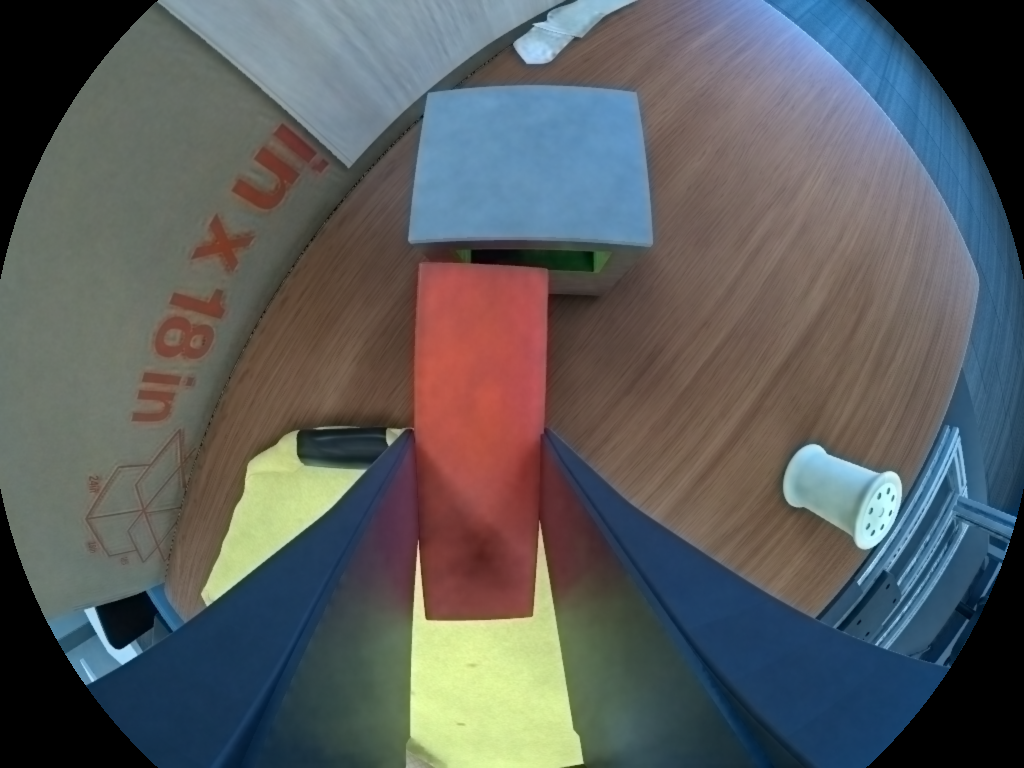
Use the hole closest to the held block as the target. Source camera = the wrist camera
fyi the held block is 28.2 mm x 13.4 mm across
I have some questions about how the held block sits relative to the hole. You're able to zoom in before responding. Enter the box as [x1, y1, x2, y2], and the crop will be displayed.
[80, 140, 670, 730]
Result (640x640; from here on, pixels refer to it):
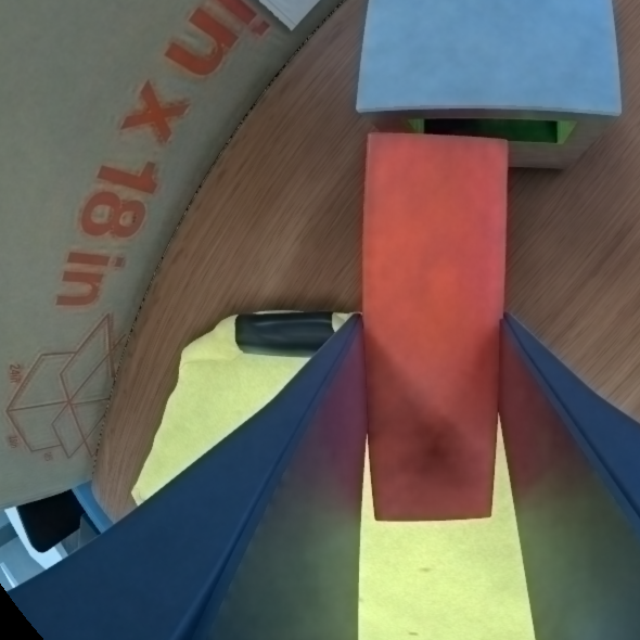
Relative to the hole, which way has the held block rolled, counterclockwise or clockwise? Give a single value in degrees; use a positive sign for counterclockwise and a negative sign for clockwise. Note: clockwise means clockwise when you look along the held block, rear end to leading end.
-13
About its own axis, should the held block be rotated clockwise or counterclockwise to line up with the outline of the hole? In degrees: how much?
counterclockwise, 13°
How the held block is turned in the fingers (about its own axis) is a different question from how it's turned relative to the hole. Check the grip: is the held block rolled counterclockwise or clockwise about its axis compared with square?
clockwise
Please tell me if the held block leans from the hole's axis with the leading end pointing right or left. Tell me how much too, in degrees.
0°
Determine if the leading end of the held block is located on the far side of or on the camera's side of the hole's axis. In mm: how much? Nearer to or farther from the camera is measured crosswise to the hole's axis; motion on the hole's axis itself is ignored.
camera's side, 3 mm
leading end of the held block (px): (436, 142)
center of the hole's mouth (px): (489, 130)
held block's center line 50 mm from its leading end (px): (431, 373)
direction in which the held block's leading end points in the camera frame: [0.03, -1.00, -0.06]
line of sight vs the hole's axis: 74°
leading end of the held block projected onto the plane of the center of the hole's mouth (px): (437, 125)
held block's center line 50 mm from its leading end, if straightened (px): (431, 372)
